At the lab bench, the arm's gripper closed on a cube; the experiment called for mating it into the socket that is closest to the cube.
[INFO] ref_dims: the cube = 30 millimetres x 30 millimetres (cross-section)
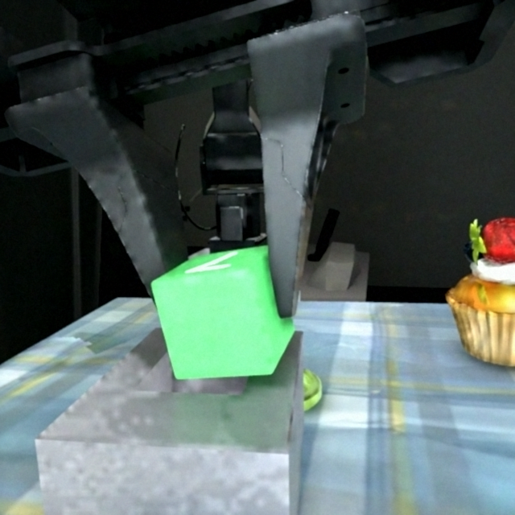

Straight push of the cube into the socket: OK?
Not yet. Tilt the cube's back end 10° right, pivoting on its leading end. Twist it 9° counterclockwise, as seen from its back end. Shift the cube 12 mm left and 3 mm farther from the camera. Then push it straight in.
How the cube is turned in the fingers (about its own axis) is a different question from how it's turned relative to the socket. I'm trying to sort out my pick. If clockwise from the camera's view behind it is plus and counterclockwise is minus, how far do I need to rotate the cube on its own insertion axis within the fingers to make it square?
-8°
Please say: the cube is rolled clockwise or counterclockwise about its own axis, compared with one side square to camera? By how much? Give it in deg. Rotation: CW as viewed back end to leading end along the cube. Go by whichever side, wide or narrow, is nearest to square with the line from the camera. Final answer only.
Clockwise, 24°
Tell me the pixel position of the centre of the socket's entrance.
(201, 369)
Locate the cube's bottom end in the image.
(239, 354)
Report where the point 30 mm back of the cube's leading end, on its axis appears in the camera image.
(217, 261)
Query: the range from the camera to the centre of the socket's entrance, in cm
15.0 cm
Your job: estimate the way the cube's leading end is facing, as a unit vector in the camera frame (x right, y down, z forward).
[0.20, 0.96, 0.19]
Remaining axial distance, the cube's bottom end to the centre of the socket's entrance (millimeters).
6 mm
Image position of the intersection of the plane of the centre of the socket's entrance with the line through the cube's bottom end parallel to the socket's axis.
(239, 371)
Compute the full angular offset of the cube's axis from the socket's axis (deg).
10°
